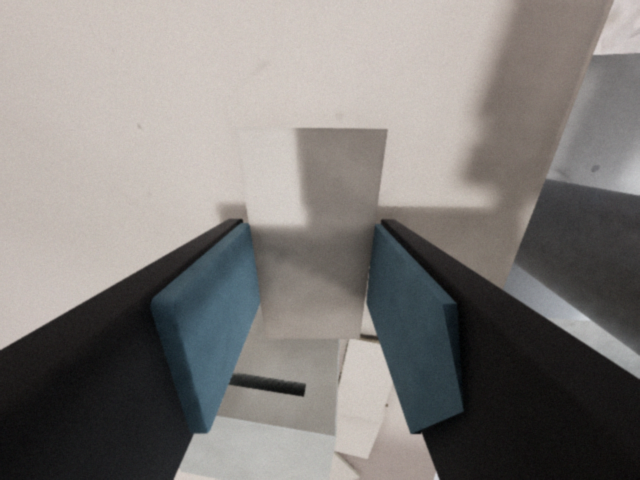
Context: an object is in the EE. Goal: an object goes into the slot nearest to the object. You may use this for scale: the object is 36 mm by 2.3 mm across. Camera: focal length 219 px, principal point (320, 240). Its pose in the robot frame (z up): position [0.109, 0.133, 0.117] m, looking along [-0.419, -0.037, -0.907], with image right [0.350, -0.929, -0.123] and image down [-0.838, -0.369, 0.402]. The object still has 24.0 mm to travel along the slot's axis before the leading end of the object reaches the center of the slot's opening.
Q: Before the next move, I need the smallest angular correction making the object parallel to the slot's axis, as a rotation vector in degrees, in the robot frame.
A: [-1, 3, -3]

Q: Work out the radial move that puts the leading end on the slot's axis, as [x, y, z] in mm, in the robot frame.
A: [-5.9, 19.6, 6.0]

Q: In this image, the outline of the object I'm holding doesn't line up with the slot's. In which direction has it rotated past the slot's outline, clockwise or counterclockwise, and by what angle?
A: Counterclockwise, 7°.

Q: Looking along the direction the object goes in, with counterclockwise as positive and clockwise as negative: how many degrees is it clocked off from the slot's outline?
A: 7°

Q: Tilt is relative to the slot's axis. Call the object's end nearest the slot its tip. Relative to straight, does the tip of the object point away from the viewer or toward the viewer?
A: away

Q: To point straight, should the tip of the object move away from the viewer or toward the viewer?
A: toward

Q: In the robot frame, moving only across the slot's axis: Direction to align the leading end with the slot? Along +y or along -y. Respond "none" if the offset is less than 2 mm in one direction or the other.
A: +y

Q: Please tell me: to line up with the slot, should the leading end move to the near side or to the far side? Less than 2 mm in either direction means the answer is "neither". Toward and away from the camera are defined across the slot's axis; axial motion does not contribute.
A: neither

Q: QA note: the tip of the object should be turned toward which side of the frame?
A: Left

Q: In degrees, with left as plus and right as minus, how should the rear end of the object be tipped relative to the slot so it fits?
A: -4°

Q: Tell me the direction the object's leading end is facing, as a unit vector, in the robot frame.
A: [-0.94, -0.34, -0.05]

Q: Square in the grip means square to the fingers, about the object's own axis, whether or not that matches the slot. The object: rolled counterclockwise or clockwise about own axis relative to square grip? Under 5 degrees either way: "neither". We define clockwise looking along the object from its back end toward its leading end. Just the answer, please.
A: neither
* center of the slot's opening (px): (258, 382)
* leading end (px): (312, 336)
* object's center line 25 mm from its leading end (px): (312, 284)
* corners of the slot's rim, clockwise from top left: (217, 369), (306, 383), (304, 396), (210, 381)
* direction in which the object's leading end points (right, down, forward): [-0.01, 0.89, 0.45]
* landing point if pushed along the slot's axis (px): (309, 376)
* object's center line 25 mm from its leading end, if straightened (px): (317, 283)
